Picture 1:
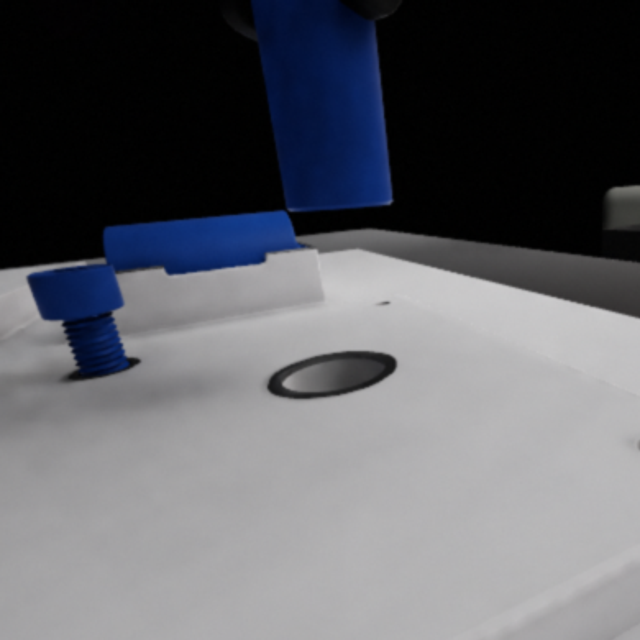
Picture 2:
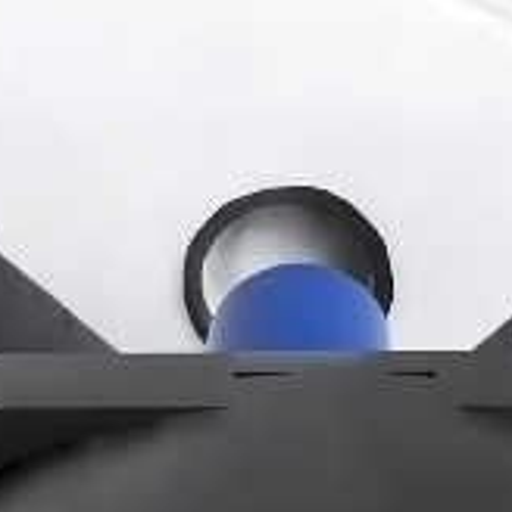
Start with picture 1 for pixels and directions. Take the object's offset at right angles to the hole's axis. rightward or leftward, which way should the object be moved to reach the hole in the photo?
leftward
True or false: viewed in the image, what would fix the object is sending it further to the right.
False
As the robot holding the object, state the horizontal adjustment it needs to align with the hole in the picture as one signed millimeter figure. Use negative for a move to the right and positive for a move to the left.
+5 mm
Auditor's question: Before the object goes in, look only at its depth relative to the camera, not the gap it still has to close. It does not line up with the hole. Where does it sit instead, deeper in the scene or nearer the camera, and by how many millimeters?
Deeper in the scene, 2 mm
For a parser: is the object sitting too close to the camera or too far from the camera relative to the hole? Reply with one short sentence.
It is too far from the camera.
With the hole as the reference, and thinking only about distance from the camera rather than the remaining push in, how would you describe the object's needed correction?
Closer to the camera
